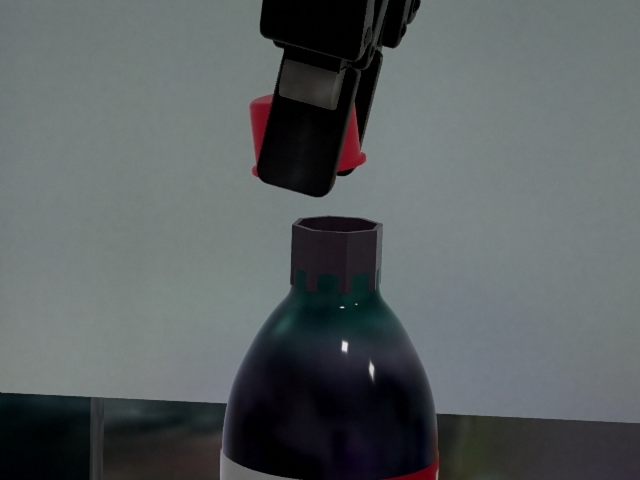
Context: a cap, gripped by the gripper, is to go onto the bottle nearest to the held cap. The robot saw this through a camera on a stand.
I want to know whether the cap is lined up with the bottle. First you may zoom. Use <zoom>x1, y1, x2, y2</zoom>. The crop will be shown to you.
<zoom>170, 60, 420, 310</zoom>
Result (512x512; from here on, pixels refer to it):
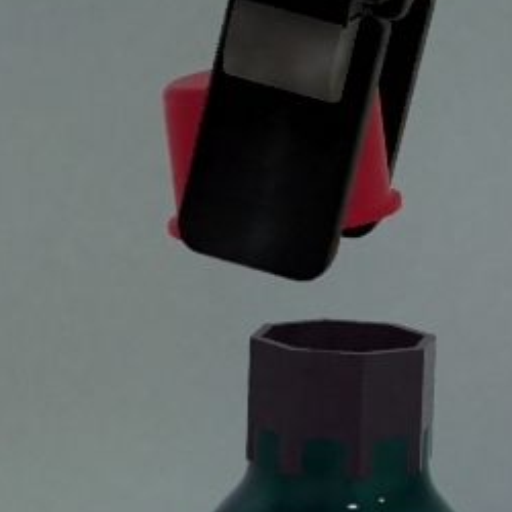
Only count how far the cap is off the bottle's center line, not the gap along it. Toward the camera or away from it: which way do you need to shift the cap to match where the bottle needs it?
Toward
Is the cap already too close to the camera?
No
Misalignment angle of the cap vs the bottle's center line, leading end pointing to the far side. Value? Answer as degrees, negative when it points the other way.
-1
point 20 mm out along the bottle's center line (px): (349, 191)
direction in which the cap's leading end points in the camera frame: [0.12, 0.98, 0.19]
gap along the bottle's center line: 14 mm
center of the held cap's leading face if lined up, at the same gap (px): (347, 236)
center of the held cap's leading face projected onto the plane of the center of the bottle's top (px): (282, 317)
